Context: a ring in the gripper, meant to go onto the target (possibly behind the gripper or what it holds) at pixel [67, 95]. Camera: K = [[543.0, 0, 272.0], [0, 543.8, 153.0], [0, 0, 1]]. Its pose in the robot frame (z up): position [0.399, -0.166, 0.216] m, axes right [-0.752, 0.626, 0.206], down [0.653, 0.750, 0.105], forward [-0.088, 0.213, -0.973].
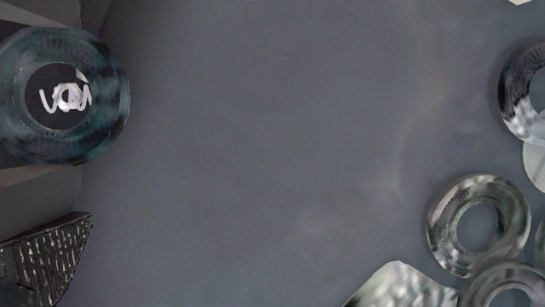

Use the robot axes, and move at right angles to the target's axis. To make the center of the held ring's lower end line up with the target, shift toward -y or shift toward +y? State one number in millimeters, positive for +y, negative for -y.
1
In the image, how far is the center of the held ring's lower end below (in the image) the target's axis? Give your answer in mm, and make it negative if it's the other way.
0
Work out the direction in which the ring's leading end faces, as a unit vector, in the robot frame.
[-0.03, 0.06, -1.00]
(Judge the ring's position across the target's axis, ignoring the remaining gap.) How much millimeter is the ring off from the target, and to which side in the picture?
2 mm to the left
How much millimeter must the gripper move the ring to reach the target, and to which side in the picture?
2 mm to the right
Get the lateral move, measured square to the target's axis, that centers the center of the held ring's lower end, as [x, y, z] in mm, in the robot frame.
[-1.6, 0.9, 0.0]
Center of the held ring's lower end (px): [59, 96]
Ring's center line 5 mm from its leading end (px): [56, 96]
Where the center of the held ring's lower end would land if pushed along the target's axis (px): [61, 96]
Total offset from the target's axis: 2 mm
